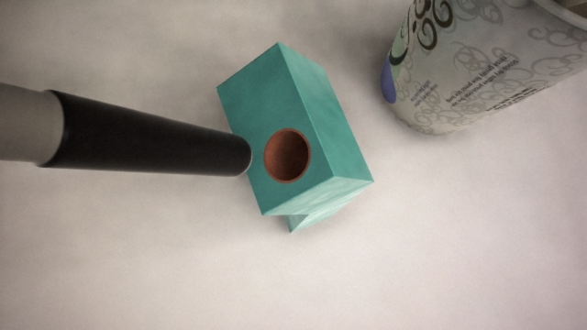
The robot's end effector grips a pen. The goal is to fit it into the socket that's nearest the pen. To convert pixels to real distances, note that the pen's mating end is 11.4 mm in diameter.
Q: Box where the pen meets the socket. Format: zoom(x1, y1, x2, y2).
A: zoom(90, 10, 410, 330)
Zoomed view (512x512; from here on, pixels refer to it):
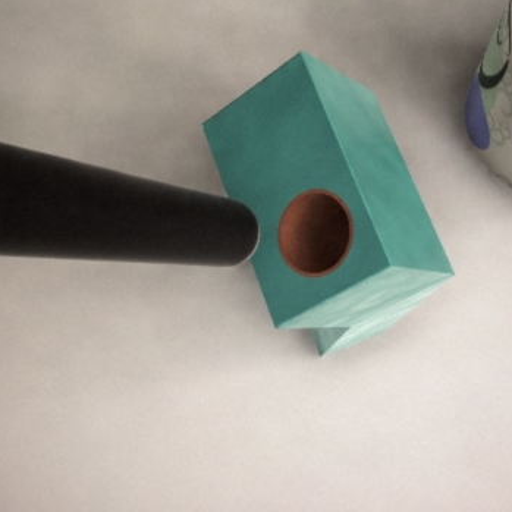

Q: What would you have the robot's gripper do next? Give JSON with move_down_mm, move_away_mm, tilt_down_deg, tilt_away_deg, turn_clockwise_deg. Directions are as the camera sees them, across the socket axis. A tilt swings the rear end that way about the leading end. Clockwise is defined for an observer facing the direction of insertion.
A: {"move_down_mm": -2.5, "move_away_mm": 3.7, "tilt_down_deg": 0, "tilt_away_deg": 1, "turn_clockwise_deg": 0}
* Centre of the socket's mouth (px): [314, 233]
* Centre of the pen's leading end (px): [239, 234]
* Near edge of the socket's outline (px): [349, 238]
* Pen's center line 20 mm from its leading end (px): [151, 222]
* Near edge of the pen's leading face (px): [264, 239]
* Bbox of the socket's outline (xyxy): [281, 193, 349, 272]
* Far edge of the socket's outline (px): [281, 227]
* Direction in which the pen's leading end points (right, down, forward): [0.50, 0.07, 0.86]
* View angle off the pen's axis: 37°
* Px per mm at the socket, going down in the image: 5.1
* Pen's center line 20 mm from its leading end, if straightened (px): [150, 221]
